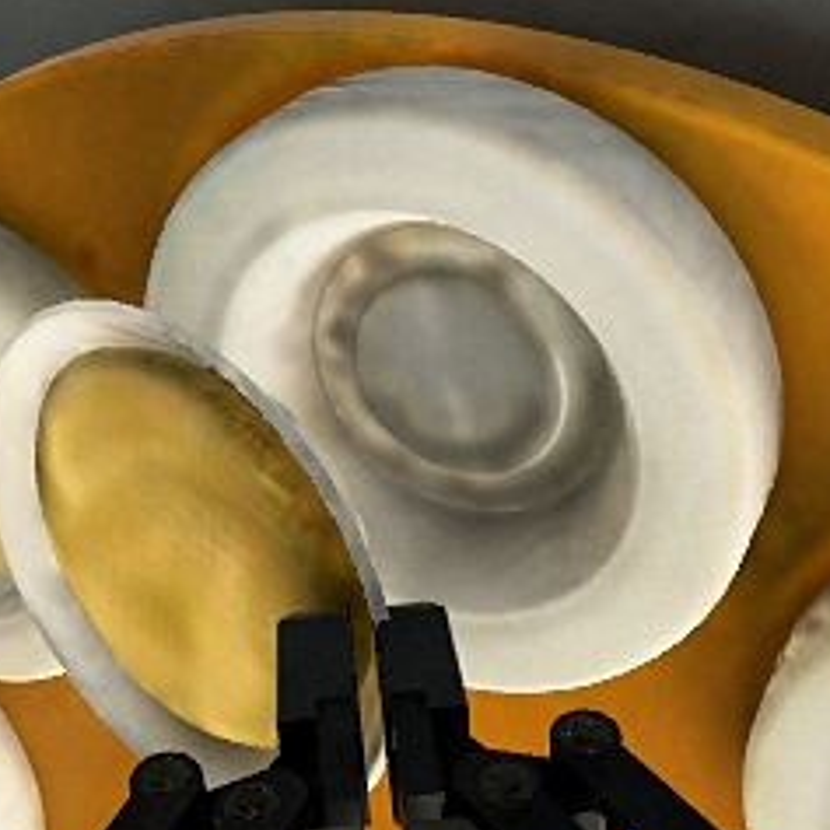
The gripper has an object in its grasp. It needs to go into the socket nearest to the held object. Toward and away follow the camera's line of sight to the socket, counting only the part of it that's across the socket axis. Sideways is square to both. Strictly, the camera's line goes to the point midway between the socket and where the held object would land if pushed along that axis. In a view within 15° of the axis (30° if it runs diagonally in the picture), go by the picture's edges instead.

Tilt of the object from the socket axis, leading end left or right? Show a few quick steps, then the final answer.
Leading end at (242,521)
10 mm back along its center line: (190,555)
If it were straight, that would be at (202,561)
The difference has a component of 12.8 px left
At about 7.57 px/mm, that's 12.8 / 7.57 = 1.7 mm
Its rear end leans asin(1.7 / 10) = 10° that way, so its leading end points right
Answer: Right
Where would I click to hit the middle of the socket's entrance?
(418,424)
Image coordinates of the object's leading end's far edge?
(176,599)
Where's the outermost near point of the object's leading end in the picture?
(319,430)
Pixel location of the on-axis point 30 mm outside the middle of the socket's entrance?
(326,527)
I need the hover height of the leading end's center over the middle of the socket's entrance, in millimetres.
37.5 mm
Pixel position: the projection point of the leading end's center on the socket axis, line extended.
(300,556)
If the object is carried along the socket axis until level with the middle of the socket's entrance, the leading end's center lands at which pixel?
(366,395)
